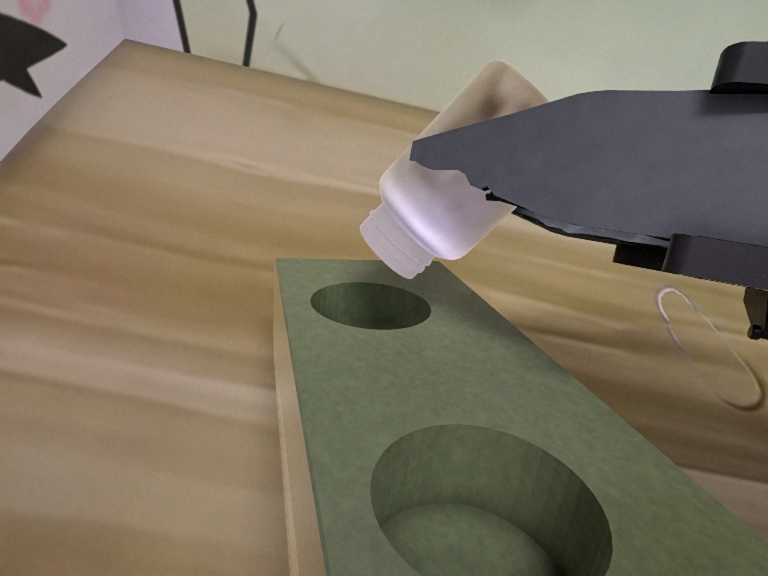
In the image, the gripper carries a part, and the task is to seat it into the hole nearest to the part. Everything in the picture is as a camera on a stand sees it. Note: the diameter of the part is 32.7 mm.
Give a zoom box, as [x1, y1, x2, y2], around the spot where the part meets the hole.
[220, 80, 570, 430]
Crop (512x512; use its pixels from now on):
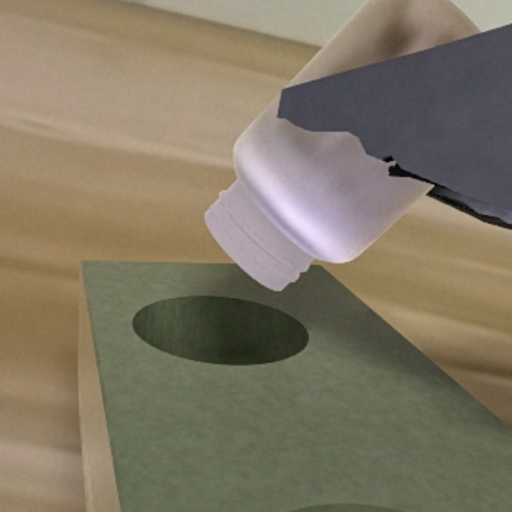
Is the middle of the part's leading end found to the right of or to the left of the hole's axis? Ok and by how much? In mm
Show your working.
Leading end at [244, 250], hole at [221, 326]
Gap along the axis ≈ 16.8 mm
Pushed straight in, it lands at [236, 327]
Its miss has a component of 14.8 px right
Scale that way ≈ 4.77 px/mm
Offset = 14.8 / 4.77 = 3.1 mm
Answer: 3.1 mm right
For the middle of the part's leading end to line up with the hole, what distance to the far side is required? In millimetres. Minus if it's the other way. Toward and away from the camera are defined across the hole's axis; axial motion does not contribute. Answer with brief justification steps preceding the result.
Leading end at [244, 250], hole at [221, 326]
Gap along the axis ≈ 16.8 mm
Pushed straight in, it lands at [236, 327]
Its miss has a component of 0.6 px to the far side
Scale that way ≈ 1.8 px/mm
Offset = 0.6 / 1.8 = 0.3 mm
Answer: -0.3
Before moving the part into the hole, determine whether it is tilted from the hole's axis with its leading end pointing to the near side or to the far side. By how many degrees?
3° to the far side
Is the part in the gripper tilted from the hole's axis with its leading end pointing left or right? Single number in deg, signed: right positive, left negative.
-38
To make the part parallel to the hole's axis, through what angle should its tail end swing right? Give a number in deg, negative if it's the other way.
-38
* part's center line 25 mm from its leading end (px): [334, 161]
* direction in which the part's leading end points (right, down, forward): [-0.69, 0.66, 0.30]
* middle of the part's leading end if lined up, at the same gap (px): [228, 249]
